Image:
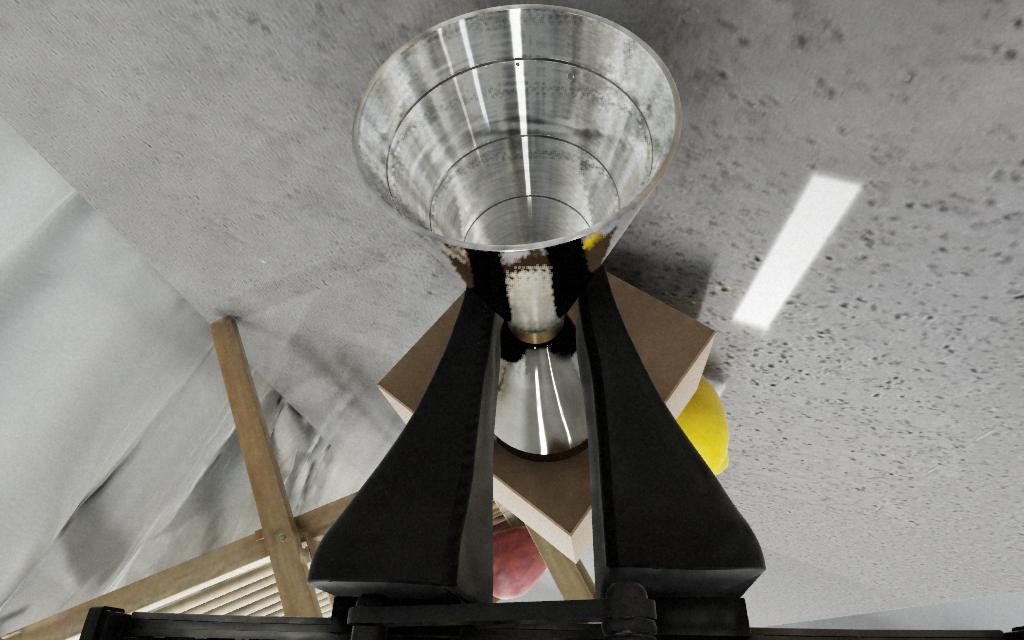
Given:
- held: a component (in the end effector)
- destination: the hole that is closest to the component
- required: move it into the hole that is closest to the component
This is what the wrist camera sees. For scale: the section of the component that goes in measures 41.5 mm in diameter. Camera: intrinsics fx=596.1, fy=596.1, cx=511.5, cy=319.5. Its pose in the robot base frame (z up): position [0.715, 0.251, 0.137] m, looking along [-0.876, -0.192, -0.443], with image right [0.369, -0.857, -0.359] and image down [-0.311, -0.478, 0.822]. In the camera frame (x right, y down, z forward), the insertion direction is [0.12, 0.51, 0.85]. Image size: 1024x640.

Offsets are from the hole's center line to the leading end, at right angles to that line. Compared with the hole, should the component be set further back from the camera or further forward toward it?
Further back
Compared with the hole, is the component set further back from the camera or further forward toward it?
Further forward
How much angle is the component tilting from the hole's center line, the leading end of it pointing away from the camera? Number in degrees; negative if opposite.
+4
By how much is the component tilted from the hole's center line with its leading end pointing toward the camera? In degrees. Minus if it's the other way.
-4
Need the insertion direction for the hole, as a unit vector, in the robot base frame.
[-0.86, -0.51, 0.00]
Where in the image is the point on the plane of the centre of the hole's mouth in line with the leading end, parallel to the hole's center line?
(546, 404)
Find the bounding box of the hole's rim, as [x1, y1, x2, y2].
[481, 341, 611, 461]
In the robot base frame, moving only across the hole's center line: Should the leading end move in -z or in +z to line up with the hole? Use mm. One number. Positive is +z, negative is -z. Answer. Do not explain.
-1.9
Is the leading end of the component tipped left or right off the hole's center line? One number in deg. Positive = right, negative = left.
-2
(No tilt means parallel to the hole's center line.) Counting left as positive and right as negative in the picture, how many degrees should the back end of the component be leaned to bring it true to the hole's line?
2°
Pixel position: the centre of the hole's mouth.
(545, 398)
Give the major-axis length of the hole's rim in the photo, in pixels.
131
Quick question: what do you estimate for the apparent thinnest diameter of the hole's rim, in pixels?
120
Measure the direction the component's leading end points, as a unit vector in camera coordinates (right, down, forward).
[0.09, 0.45, 0.89]
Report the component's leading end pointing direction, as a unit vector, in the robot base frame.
[-0.89, -0.46, -0.05]
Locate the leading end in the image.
(543, 388)
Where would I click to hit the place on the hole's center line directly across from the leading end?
(542, 382)
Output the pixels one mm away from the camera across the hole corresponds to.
2.8
